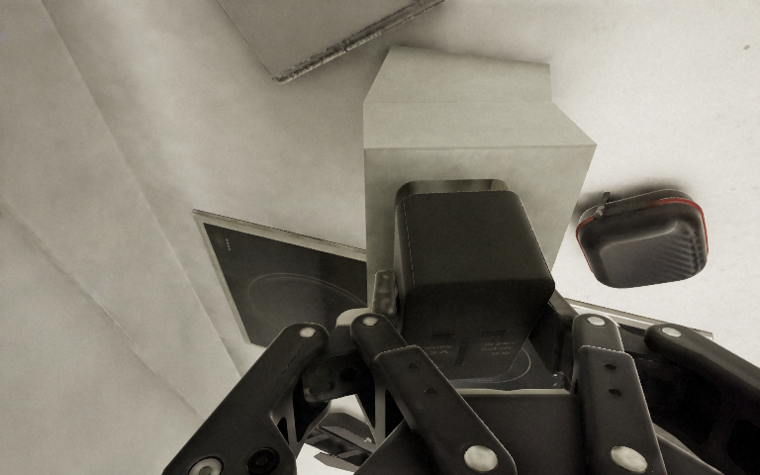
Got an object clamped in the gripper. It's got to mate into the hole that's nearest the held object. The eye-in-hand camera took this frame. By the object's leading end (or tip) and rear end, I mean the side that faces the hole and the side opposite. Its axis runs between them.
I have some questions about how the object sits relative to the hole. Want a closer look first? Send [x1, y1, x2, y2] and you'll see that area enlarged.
[270, 60, 610, 400]
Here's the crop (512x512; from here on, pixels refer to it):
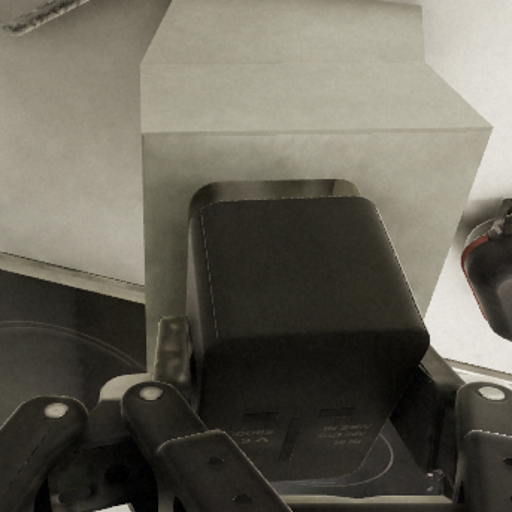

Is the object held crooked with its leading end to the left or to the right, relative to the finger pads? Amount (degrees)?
4 degrees left

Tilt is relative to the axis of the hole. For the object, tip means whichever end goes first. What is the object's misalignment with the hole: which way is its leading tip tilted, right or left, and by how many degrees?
Right, 2 degrees

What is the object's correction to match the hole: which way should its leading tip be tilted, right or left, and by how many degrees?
Left, 2 degrees

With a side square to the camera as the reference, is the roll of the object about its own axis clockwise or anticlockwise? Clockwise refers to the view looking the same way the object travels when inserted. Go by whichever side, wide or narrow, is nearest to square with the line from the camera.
Clockwise

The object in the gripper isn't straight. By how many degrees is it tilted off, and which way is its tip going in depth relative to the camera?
10°, tip toward the camera

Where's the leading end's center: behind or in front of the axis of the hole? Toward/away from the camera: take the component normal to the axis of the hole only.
In front

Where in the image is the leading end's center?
(268, 294)

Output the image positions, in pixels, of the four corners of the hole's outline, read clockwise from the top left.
(189, 181), (367, 178), (322, 368), (183, 372)

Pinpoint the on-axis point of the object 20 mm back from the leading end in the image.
(280, 352)

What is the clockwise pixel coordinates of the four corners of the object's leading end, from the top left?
(189, 199), (385, 192), (325, 361), (183, 368)

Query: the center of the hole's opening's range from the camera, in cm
19.4 cm

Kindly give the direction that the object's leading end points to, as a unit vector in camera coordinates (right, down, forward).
[-0.05, -0.75, 0.66]

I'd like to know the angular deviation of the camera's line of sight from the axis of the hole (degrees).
42

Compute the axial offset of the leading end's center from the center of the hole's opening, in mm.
12.6

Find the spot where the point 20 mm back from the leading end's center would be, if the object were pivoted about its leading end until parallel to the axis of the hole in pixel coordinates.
(281, 343)

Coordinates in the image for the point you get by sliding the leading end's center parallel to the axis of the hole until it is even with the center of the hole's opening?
(261, 266)

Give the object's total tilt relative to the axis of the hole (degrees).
10
